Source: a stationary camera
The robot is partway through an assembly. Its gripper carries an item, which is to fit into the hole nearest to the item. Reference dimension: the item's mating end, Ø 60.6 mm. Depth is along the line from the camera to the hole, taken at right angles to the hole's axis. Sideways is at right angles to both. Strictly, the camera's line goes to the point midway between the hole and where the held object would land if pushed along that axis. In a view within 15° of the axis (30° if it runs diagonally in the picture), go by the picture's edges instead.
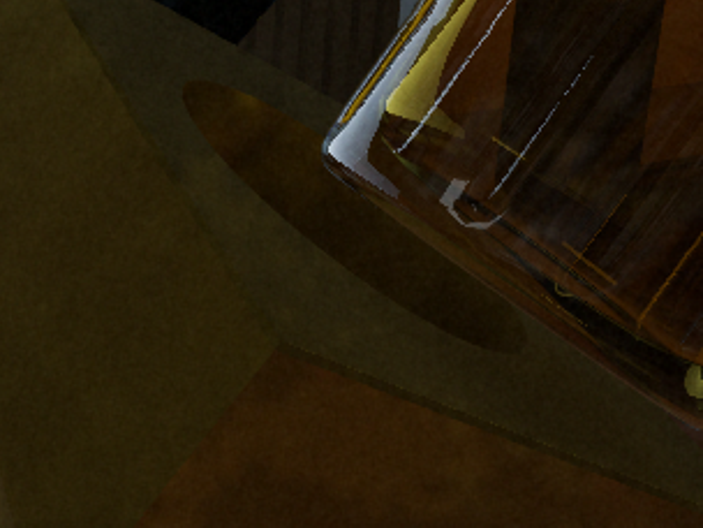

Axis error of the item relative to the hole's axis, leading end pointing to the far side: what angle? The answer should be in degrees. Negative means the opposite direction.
-11

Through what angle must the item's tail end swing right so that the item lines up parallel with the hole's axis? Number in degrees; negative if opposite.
+3

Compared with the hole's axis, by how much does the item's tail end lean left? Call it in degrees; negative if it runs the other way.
+3

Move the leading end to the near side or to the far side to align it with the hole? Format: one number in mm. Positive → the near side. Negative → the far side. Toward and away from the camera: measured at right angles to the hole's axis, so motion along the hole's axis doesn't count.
-13.8

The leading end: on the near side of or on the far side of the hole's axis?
Near side
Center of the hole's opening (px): (352, 205)
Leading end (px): (498, 291)
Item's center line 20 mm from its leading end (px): (589, 166)
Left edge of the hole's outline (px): (194, 79)
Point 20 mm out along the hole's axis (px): (436, 99)
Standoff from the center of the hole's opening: 6.3 mm
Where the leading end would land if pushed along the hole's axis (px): (468, 326)
